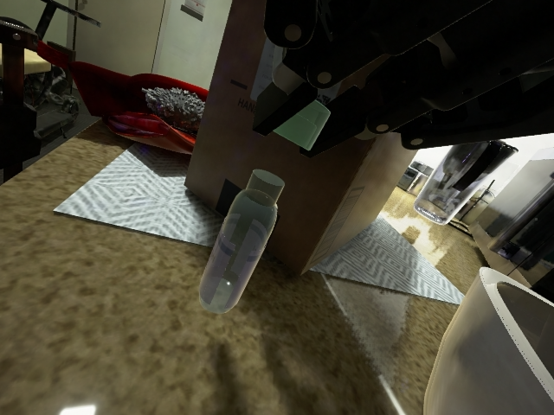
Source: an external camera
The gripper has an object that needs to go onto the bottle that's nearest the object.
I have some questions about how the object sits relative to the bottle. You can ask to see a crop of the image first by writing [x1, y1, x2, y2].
[210, 90, 350, 230]
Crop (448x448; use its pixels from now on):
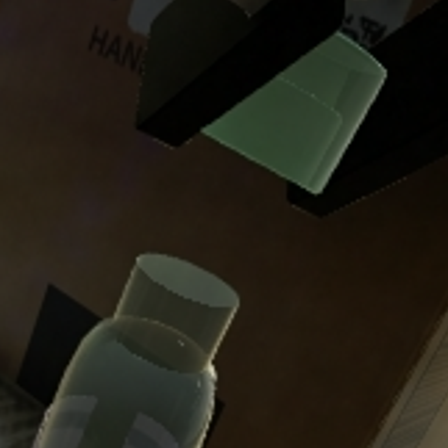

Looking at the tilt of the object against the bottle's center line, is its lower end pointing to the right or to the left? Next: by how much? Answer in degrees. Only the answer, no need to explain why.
3.5° left

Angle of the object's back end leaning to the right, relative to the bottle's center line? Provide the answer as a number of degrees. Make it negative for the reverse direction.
3.5

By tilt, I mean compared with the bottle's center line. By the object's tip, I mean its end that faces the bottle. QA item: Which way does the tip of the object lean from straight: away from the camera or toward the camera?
The tip leans 7.9° toward the camera.

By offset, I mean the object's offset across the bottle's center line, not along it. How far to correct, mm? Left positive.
1 mm

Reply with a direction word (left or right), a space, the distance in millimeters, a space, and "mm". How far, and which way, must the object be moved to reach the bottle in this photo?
left 1 mm

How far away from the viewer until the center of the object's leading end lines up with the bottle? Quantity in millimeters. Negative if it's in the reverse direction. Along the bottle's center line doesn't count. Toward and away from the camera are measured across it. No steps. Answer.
1
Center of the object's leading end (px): [251, 159]
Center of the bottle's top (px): [189, 279]
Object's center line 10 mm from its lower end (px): [282, 100]
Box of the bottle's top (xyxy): [136, 253, 239, 308]
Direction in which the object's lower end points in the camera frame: [-0.47, 0.85, 0.26]
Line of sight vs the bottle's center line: 72.5°
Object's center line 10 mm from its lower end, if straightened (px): [278, 98]
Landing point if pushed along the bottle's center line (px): [195, 284]
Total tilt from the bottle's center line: 8.6°
